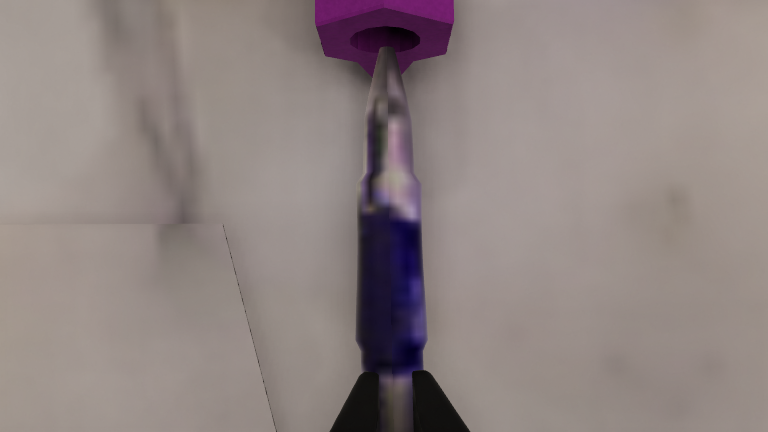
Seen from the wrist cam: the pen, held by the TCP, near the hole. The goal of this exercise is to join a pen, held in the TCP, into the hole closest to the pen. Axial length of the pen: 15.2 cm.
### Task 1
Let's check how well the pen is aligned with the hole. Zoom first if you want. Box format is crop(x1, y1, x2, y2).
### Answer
crop(240, 0, 580, 340)
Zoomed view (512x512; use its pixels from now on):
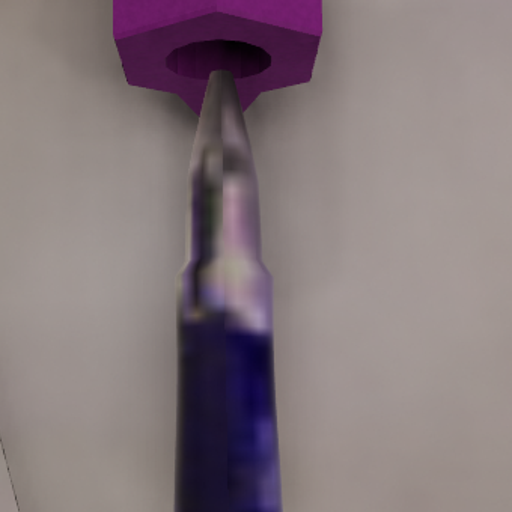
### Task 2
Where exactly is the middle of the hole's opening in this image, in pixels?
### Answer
(218, 62)
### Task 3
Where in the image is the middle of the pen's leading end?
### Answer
(221, 73)
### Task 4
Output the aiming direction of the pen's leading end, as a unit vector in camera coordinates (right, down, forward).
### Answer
[-0.02, -1.00, 0.08]
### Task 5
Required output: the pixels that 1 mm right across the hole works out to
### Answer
8.0
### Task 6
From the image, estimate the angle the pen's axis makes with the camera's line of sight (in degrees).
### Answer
69°
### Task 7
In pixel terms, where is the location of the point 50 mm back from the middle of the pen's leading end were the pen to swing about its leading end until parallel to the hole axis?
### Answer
(226, 472)
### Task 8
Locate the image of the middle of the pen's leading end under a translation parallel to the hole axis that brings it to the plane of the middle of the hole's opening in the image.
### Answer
(221, 67)
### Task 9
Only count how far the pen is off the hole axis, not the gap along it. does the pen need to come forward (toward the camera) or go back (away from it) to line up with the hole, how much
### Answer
forward, 1.7 mm
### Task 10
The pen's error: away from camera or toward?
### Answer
Away from the camera.
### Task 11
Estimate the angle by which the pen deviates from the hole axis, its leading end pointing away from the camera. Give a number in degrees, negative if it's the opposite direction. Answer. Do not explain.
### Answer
-1
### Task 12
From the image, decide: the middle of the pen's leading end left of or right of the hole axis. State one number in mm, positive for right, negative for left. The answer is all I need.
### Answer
0.3
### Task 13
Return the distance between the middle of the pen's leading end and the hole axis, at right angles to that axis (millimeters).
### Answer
1.8 mm
